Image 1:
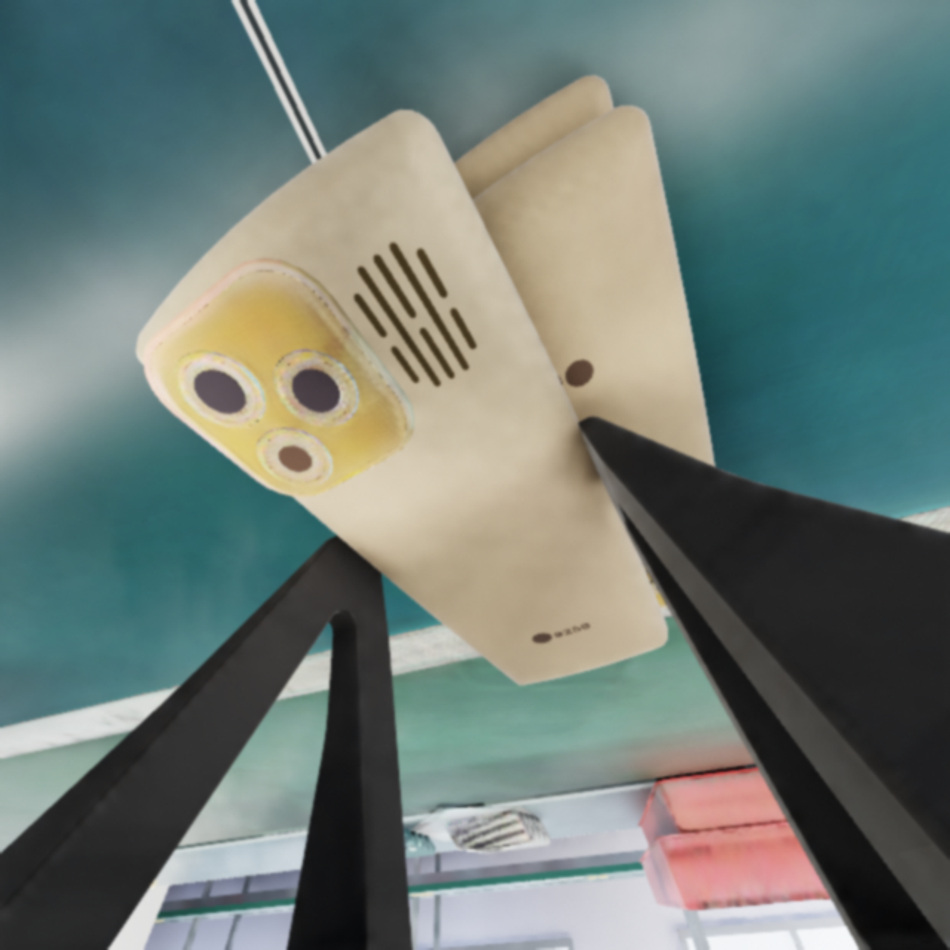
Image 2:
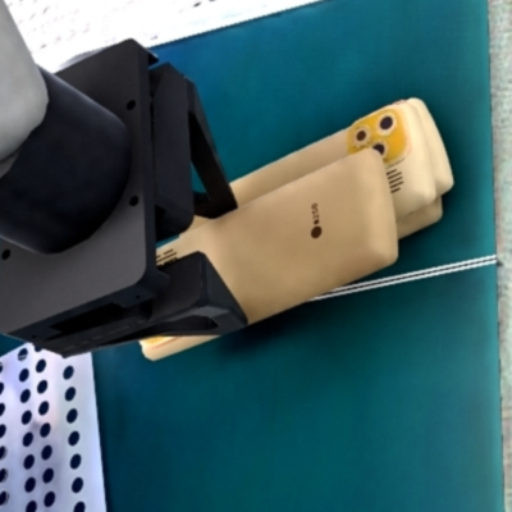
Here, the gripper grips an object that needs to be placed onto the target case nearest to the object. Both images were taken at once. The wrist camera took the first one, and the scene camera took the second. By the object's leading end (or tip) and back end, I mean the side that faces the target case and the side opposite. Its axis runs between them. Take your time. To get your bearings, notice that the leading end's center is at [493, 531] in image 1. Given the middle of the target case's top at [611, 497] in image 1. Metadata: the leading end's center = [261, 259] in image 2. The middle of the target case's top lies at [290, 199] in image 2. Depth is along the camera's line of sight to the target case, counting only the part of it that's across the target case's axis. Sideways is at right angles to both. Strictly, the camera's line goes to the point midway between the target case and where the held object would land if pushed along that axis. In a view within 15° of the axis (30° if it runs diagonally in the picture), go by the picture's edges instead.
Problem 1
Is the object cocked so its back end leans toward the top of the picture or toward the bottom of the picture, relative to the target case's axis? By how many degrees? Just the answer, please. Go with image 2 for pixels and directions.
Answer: Down, 1°

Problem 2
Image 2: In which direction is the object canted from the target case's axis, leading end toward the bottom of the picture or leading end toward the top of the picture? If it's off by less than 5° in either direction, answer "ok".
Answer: ok

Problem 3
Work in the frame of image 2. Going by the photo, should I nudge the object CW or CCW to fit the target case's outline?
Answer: Nudge it 2° CCW.

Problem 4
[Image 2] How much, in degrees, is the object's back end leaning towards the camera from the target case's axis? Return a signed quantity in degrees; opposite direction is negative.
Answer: -1

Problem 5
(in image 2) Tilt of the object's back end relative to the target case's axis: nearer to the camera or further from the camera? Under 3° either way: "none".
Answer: none
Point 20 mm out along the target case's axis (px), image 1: [646, 561]
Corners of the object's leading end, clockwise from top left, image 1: [121, 334], [424, 62], [669, 625], [513, 670]
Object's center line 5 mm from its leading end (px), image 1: [495, 548]
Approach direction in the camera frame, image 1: [-0.06, -0.62, 0.78]
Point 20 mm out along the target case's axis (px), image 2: [264, 183]
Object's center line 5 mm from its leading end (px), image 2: [254, 255]
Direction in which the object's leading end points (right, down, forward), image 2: [0.51, 0.37, 0.78]
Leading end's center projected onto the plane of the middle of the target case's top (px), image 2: [272, 264]
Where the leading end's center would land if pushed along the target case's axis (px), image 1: [490, 508]
